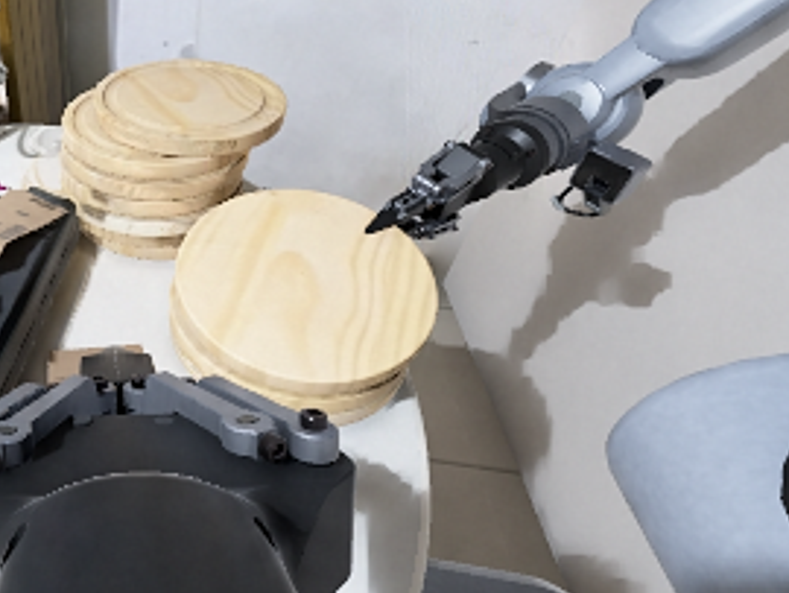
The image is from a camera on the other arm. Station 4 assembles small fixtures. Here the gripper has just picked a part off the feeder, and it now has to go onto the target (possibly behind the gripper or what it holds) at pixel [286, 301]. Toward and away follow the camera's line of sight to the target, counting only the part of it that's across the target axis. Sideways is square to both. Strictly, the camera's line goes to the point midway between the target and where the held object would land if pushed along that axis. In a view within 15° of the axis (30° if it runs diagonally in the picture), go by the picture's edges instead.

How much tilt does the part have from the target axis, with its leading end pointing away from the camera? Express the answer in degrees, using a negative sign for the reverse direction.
9
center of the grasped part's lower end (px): (296, 285)
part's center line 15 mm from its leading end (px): (299, 274)
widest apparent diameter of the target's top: 250 px
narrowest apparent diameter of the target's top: 160 px
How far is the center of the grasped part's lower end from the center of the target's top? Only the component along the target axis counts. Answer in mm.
Hard to tell from this far: probably 0 to 42 mm. A closer look would settle it.
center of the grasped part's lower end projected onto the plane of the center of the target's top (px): (292, 301)
